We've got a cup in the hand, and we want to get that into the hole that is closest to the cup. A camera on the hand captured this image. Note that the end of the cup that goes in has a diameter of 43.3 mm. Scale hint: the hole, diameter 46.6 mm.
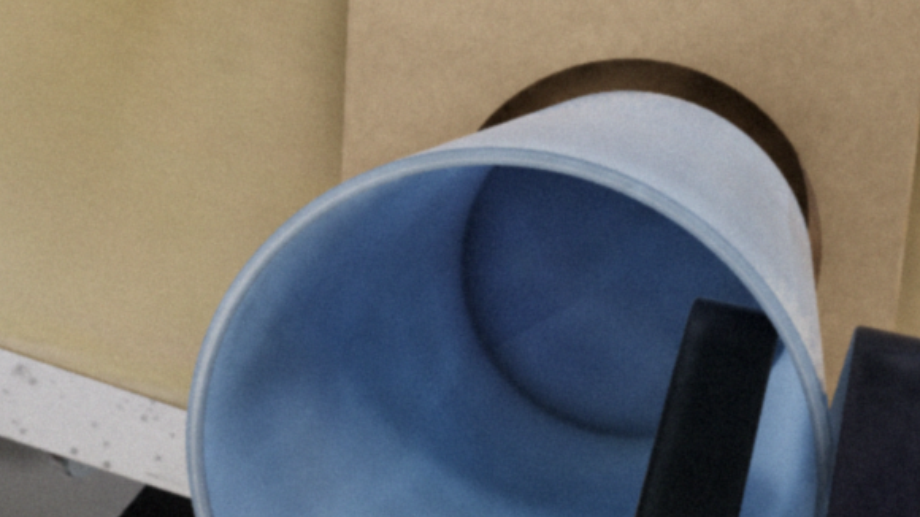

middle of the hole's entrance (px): (630, 249)
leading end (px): (632, 268)
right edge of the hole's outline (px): (822, 247)
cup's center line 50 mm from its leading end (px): (544, 407)
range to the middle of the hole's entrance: 18.4 cm
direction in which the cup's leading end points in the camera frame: [0.09, -0.20, 0.98]
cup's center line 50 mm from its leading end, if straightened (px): (623, 417)
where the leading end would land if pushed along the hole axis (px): (633, 250)
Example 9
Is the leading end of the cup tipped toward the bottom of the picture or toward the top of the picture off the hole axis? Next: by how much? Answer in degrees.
down, 1.0°
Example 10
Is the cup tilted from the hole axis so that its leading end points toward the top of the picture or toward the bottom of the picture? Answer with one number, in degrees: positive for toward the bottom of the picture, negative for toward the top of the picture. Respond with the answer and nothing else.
1.0
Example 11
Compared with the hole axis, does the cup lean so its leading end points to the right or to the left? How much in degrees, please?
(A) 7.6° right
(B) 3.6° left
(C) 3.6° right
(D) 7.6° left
A
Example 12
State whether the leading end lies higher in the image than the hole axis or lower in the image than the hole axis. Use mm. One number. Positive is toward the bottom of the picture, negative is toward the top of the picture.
0.1
